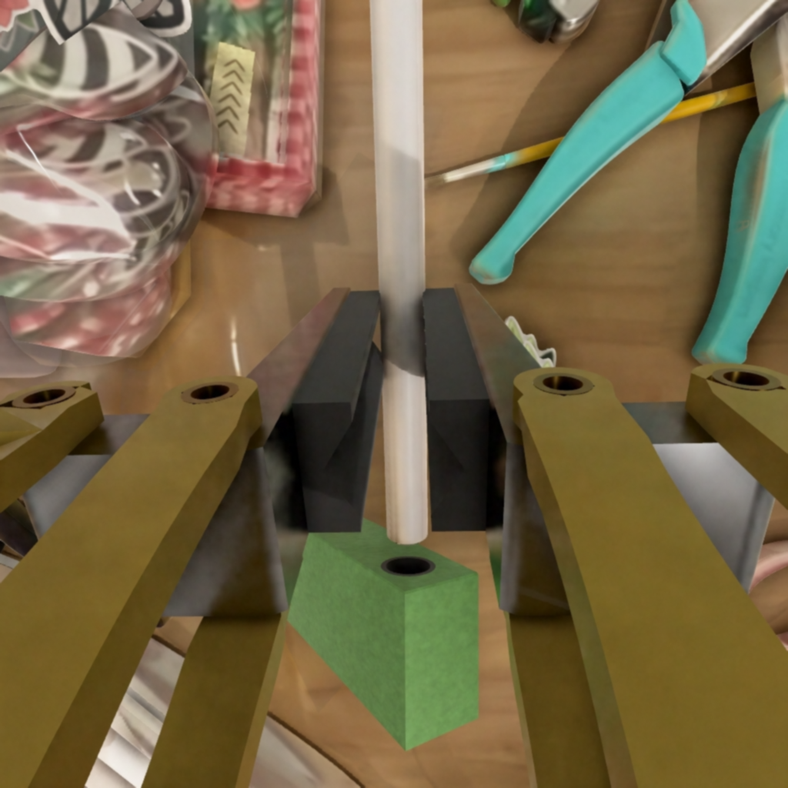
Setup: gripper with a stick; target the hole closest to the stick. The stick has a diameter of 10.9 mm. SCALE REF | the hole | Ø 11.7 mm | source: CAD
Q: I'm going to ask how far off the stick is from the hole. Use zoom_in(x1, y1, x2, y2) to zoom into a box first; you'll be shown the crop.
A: zoom_in(290, 410, 530, 650)
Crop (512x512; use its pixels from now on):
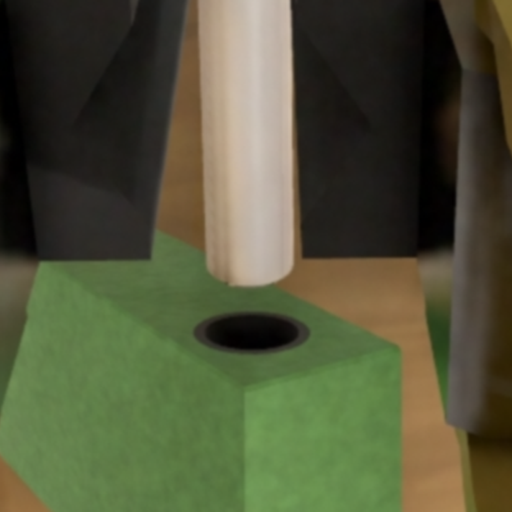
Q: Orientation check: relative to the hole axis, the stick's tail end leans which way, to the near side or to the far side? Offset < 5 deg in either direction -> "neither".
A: Near side
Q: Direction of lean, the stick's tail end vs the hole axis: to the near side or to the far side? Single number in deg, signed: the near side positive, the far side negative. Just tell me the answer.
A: 12
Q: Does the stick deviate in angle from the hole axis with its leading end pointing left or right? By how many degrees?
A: Right, 1 deg
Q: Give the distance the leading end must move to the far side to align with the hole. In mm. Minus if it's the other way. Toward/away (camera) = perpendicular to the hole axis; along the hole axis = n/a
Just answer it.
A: -4
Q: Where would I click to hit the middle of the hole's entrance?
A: (251, 331)
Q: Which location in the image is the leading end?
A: (250, 267)
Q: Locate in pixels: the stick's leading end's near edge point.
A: (250, 290)
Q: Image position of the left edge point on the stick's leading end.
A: (206, 268)
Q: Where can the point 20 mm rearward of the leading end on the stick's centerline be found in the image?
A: (246, 120)
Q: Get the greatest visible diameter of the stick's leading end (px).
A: 87 px
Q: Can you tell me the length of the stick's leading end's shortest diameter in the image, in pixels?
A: 44 px
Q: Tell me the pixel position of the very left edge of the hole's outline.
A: (203, 331)
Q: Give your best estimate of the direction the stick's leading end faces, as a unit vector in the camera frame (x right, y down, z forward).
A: [0.03, 0.97, 0.26]
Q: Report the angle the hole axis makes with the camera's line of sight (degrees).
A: 70 deg
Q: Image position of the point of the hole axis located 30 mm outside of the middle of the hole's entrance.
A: (250, 90)
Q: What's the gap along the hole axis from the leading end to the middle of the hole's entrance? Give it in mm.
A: 7 mm
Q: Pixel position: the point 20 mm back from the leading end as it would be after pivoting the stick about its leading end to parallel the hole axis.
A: (249, 110)
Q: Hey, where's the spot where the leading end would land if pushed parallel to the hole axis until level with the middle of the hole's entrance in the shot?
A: (250, 320)
